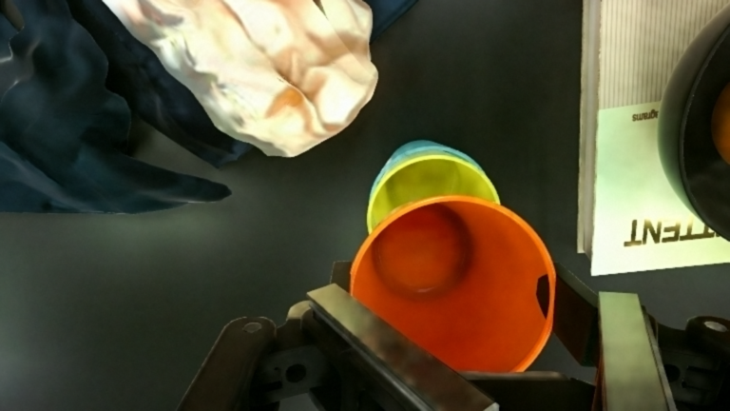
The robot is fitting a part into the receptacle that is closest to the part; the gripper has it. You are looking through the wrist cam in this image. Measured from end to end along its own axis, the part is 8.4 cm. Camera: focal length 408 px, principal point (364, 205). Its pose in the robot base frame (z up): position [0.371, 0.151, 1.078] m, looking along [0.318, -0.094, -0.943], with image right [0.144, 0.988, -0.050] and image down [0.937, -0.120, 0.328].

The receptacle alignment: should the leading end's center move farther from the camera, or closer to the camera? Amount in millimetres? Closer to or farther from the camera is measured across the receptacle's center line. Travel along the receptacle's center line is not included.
11 mm closer

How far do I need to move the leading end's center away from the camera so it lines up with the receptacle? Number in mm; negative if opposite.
-11

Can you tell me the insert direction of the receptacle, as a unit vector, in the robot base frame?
[0.00, 0.00, -1.00]

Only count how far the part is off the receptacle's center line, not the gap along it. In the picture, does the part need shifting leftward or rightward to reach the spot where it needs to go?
It needs shifting rightward.

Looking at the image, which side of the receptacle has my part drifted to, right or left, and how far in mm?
Left, 11 mm

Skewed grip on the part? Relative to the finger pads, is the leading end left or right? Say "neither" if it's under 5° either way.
neither

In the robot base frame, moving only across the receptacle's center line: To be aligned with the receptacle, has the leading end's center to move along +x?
No

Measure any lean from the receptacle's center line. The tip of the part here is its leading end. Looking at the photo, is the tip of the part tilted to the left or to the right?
To the left.

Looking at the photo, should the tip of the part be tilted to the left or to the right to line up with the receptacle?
To the right.

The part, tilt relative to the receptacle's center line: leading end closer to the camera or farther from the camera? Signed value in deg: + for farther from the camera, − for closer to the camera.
11

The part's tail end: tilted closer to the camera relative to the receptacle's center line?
Yes
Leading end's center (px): (421, 249)
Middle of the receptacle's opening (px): (433, 220)
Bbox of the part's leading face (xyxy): [375, 204, 466, 293]
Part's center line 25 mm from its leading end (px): (427, 260)
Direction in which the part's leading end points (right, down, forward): [0.00, -0.12, 0.99]
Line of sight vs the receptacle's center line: 22°
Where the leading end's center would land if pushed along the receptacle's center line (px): (419, 241)
